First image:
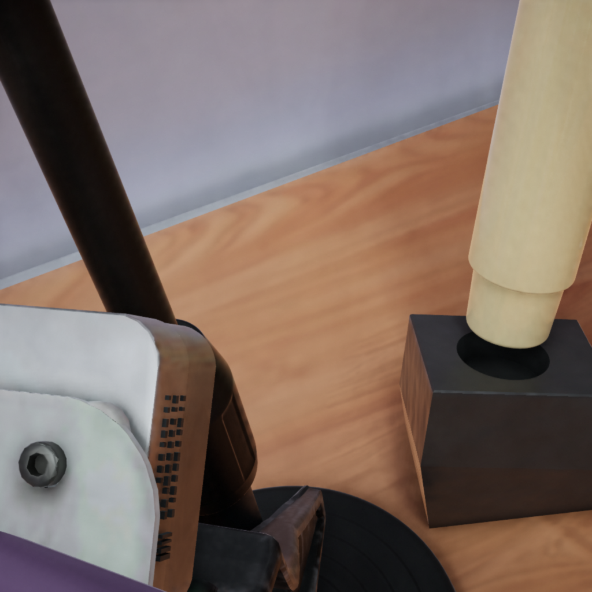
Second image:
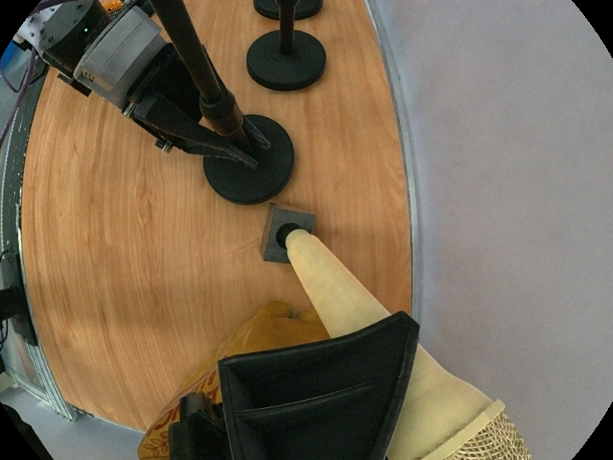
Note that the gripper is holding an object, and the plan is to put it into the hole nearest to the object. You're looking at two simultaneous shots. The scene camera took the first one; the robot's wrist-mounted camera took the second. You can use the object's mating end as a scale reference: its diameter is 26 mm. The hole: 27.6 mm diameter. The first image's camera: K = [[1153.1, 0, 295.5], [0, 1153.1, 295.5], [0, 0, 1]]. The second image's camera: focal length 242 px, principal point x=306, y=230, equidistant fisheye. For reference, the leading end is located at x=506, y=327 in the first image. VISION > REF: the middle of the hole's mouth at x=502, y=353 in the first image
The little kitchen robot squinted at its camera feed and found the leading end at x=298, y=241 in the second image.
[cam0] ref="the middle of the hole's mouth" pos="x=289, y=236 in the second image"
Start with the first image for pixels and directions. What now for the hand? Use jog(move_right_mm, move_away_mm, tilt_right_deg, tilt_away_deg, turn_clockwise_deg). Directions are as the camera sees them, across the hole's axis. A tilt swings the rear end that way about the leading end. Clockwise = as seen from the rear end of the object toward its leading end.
jog(0.4, -8.2, -2, 0, 0)
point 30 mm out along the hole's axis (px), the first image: x=520, y=264
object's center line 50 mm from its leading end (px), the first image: x=543, y=176
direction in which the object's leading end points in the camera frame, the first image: [-0.11, 0.86, 0.50]
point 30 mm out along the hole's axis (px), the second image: x=298, y=248
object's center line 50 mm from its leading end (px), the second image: x=315, y=265
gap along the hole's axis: 4.3 mm
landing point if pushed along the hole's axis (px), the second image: x=296, y=239
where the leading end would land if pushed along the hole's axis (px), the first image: x=504, y=339
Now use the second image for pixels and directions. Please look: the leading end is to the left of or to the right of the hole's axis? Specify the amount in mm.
right, 7.1 mm
